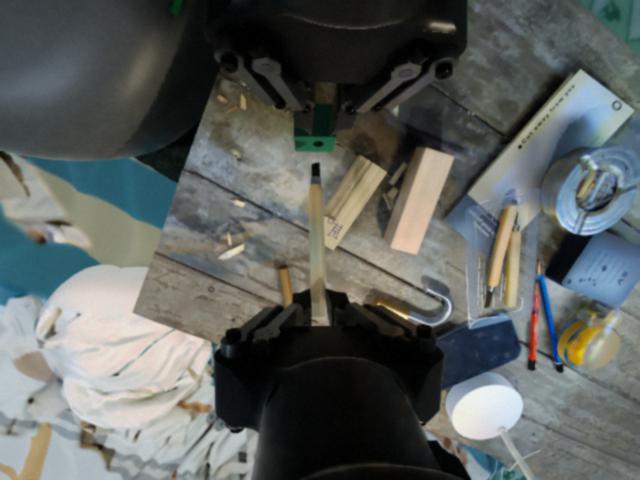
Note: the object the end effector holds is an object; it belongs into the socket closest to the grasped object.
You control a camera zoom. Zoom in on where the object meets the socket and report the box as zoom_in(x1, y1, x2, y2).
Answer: zoom_in(260, 110, 360, 210)
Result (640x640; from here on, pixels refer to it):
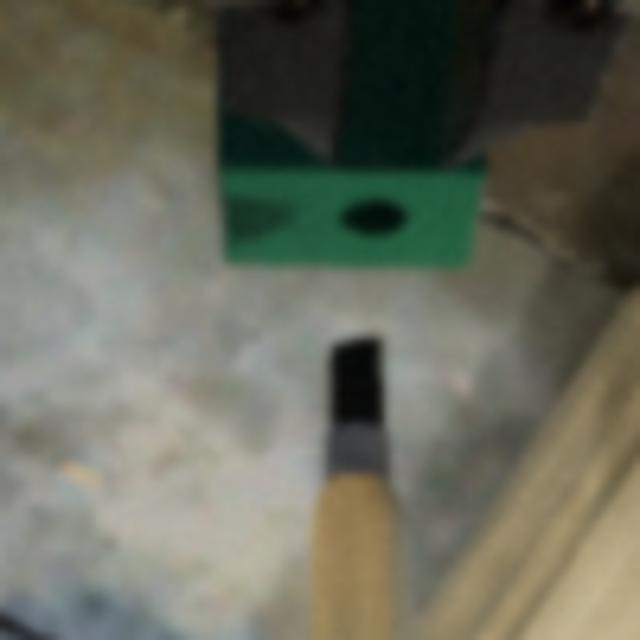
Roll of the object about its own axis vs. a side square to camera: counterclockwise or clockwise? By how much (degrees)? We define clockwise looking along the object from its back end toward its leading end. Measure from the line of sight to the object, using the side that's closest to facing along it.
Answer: Hard to tell from this view: probably between 13° counterclockwise and 59° counterclockwise. I'd look again from closer, or from another side.
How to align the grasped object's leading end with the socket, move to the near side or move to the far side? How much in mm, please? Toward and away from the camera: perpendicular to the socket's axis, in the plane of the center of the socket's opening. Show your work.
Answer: Leading end at [356, 337], socket at [373, 218]
Gap along the axis ≈ 18.4 mm
Pushed straight in, it lands at [354, 209]
Its miss has a component of 9.1 px to the near side
Scale that way ≈ 3.8 px/mm
Offset = 9.1 / 3.8 = 2.4 mm
Final answer: 2.4 mm to the far side
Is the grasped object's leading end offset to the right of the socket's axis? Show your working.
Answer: Leading end at [356, 337], socket at [373, 218]
Gap along the axis ≈ 18.4 mm
Pushed straight in, it lands at [354, 209]
Its miss has a component of 19.0 px left
Scale that way ≈ 7.45 px/mm
Offset = 19.0 / 7.45 = 2.6 mm
Final answer: no
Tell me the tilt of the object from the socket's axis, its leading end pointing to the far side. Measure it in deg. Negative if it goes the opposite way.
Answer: 0
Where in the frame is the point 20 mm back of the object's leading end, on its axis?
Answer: [359, 481]
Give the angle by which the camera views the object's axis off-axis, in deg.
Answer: 64
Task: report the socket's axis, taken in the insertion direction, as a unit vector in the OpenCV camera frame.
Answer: [-0.01, -0.98, 0.19]
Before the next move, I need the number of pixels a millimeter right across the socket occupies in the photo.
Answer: 7.4
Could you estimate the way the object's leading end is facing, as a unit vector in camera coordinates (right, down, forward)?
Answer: [-0.02, -0.98, 0.19]
